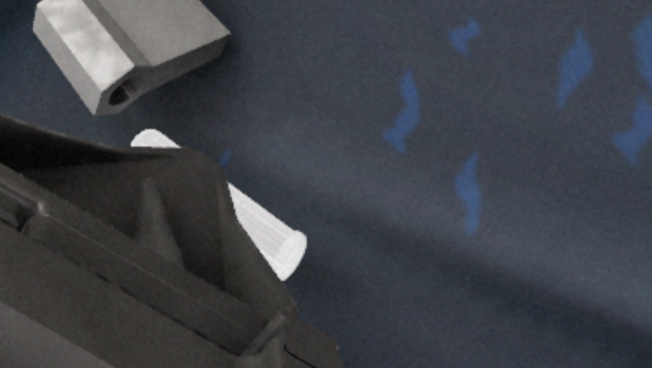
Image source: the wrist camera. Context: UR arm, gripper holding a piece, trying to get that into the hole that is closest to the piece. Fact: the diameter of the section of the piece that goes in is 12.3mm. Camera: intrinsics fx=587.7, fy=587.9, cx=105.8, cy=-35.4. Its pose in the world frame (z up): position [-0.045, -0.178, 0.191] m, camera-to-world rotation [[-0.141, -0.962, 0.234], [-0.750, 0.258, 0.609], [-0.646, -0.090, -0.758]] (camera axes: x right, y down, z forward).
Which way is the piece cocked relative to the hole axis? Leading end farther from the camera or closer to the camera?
closer
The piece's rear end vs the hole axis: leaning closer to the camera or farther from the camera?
farther
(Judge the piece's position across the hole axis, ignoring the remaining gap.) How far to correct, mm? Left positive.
-6.8 mm
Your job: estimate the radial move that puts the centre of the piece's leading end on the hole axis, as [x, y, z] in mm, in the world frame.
[3.3, -4.5, -3.8]
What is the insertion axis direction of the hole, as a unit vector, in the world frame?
[0.81, 0.59, 0.00]
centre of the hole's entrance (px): [125, 91]
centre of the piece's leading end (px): [134, 139]
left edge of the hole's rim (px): [109, 104]
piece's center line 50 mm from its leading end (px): [280, 249]
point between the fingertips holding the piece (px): [190, 176]
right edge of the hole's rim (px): [142, 78]
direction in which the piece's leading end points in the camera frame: [-0.81, -0.54, 0.23]
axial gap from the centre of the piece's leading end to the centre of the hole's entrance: 13.7 mm
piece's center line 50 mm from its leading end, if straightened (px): [249, 295]
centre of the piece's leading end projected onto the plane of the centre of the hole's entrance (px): [108, 104]
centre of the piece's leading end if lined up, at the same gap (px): [151, 125]
